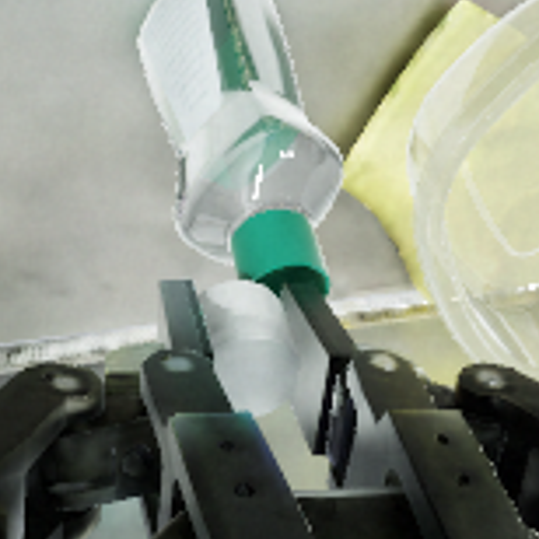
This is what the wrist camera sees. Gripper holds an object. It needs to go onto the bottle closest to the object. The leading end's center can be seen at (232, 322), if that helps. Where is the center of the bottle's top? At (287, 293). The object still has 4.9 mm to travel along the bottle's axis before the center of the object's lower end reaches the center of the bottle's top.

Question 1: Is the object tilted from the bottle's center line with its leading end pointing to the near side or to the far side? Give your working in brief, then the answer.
If it were straight, the object would be seen about 54° from end-on
It's seen about 41° from end-on
Its tail end leans 54 - 41 = 13° to the near side, so its leading end points to the far side
Final answer: far side
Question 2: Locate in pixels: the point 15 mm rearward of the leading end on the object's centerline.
(244, 369)
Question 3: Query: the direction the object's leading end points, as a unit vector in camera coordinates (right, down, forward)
[-0.03, -0.63, 0.78]
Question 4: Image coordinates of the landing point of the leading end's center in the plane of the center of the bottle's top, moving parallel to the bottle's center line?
(228, 305)
